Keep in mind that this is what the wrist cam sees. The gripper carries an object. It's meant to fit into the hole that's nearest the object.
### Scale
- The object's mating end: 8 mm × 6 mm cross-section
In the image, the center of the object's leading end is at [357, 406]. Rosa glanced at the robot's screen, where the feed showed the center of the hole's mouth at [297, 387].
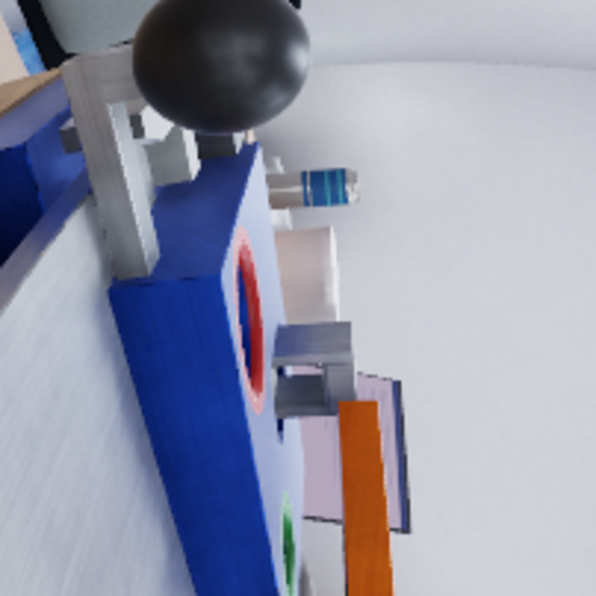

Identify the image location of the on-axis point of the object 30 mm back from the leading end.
[364, 533]
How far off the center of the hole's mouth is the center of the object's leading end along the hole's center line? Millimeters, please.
6.2 mm
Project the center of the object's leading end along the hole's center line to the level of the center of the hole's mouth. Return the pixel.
[356, 390]
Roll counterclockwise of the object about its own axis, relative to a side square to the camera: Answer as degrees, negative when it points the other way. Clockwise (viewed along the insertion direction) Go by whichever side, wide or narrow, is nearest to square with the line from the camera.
-4
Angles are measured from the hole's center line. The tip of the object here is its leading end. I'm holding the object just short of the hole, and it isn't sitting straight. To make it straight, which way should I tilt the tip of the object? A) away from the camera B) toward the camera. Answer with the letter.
A
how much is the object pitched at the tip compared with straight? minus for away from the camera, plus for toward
+18°
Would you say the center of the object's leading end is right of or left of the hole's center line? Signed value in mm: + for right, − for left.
+12.3
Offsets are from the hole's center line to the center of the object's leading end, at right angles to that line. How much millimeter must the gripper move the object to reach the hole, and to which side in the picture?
12.3 mm to the left
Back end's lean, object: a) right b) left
a
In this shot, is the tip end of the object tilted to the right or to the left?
It's tilted to the left.
